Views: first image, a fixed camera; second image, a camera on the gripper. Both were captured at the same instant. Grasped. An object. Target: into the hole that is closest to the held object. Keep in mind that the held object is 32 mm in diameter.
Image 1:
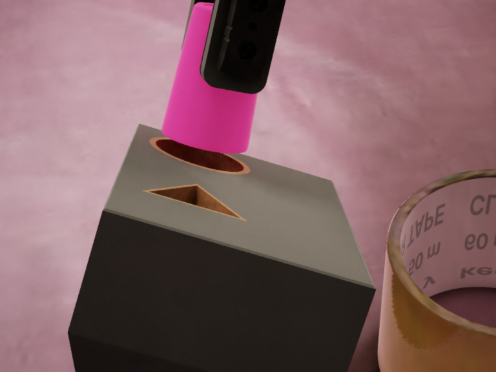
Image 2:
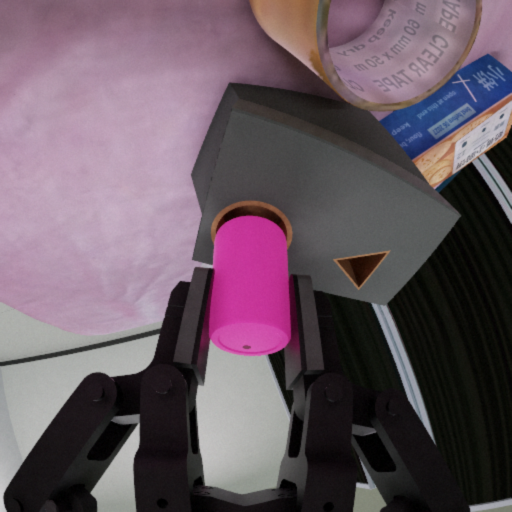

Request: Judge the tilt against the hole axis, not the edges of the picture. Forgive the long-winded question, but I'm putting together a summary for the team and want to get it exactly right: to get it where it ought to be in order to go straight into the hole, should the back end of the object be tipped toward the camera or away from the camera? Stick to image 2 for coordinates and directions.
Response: Toward
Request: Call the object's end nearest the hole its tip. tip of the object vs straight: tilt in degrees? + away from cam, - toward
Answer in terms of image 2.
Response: -5°
